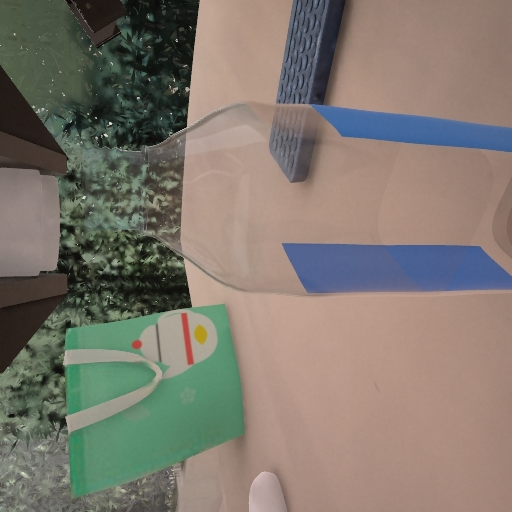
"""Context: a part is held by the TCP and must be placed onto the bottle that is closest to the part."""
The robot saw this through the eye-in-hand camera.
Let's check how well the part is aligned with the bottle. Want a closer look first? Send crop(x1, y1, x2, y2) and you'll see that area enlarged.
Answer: crop(0, 120, 260, 380)
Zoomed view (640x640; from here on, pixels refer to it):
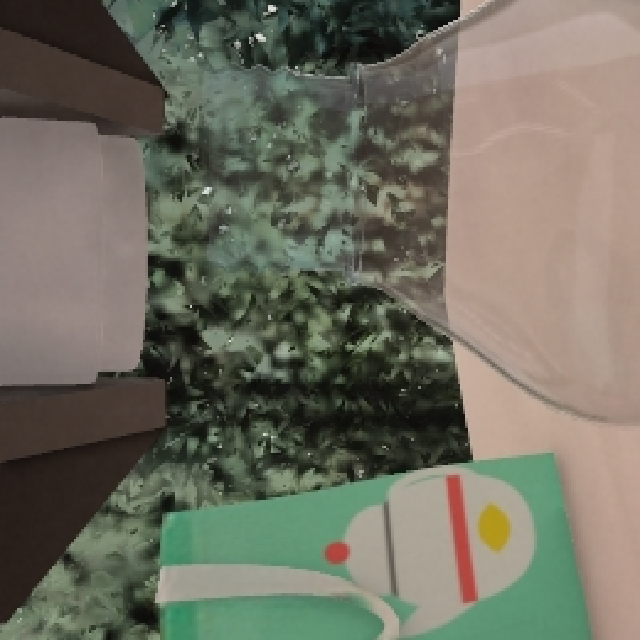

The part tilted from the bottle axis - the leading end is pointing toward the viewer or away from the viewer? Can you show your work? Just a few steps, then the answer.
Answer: Leading end at [134, 254]
10 mm back along its center line: [45, 252]
If it were straight, that would be at [46, 252]
The difference has a component of 2.9 px toward the viewer
At about 1.47 px/mm, that's 2.9 / 1.47 = 2.0 mm
Its tail end leans asin(2.0 / 10) = 12° that way, so its leading end points away from the viewer
Answer: Away
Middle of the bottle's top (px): [223, 169]
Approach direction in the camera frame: [0.96, 0.01, 0.29]
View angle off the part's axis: 84°
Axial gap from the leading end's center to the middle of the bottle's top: 10.5 mm
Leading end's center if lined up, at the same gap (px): [134, 165]
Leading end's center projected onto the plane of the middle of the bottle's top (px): [222, 256]
